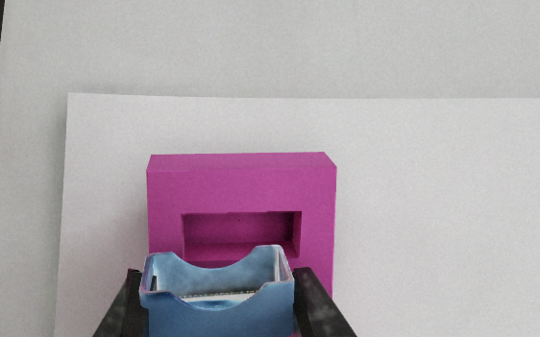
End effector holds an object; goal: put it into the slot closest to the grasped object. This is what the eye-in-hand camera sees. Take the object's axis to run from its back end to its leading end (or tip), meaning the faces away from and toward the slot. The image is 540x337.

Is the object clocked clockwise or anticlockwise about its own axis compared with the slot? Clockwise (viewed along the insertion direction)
anticlockwise
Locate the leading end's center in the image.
(215, 273)
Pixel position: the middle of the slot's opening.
(241, 236)
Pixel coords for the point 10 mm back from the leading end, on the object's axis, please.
(217, 299)
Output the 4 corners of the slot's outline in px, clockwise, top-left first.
(180, 213), (301, 210), (300, 258), (181, 261)
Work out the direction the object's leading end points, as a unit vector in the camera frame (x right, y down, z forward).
[-0.09, -0.21, 0.97]
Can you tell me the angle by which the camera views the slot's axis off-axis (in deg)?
22
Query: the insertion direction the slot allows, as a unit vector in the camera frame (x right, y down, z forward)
[-0.08, -0.21, 0.97]
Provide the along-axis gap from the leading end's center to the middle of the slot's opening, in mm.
16.9
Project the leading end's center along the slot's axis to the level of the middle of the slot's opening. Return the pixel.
(213, 237)
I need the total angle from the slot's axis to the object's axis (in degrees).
1
